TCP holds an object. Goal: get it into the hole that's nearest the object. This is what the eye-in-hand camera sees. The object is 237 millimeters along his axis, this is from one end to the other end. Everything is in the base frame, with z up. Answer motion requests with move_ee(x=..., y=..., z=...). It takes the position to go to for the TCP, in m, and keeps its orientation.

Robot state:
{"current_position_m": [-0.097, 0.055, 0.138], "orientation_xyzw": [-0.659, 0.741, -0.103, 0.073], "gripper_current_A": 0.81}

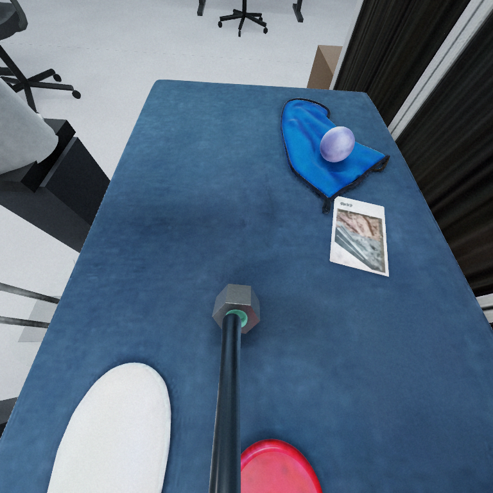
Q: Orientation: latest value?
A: [-0.659, 0.741, -0.103, 0.073]
